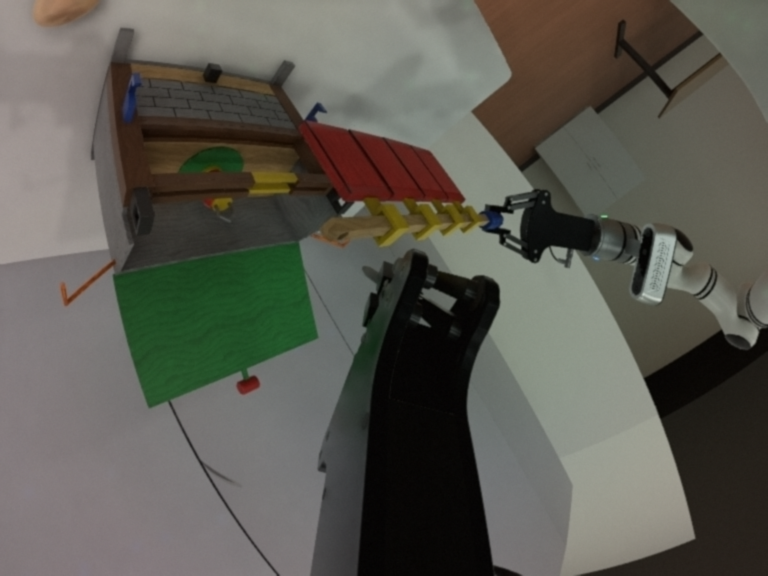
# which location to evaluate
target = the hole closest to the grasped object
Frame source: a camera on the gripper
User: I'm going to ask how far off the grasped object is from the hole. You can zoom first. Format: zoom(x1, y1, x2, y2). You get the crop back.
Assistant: zoom(300, 210, 400, 310)
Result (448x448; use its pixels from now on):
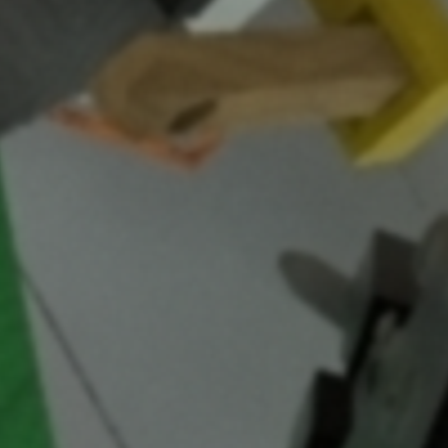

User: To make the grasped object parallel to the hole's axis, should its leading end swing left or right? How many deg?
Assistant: Right, 19°

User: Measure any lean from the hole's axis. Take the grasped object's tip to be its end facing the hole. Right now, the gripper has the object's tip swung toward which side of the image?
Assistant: Left

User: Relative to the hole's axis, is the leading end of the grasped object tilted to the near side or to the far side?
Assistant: Far side

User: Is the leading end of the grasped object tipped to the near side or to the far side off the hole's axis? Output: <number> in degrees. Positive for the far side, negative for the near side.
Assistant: 18
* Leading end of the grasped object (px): [282, 257]
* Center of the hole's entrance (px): [193, 116]
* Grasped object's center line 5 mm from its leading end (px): [314, 281]
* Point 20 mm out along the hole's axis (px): [281, 262]
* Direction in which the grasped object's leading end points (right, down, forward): [-0.72, -0.54, 0.43]
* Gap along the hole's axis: 20 mm
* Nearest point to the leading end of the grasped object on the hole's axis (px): [281, 262]
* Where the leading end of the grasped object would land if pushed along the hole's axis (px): [192, 109]
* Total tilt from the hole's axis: 26°
